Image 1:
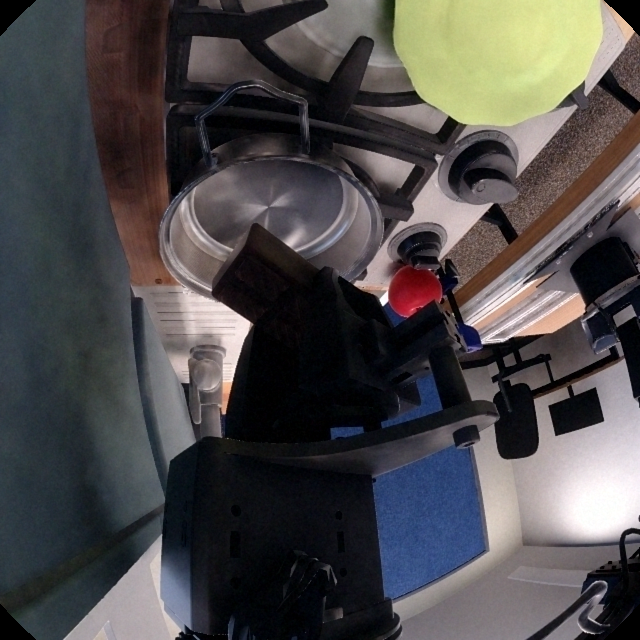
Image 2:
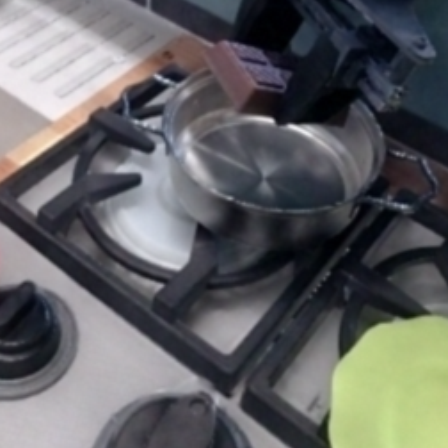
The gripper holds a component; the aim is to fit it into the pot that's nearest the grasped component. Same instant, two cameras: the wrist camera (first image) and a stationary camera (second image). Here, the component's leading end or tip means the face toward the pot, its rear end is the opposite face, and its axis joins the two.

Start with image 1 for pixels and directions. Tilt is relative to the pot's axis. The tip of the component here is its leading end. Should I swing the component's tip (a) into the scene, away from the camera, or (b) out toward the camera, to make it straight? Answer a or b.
b
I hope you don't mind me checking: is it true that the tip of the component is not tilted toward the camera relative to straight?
Yes
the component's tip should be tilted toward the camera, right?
yes
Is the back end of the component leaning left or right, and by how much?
Left, 15°
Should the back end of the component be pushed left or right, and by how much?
Right, 15°
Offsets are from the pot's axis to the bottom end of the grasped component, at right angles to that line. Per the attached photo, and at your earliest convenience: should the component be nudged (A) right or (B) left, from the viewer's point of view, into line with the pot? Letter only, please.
B
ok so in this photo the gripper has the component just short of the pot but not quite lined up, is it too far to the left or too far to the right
too far to the right
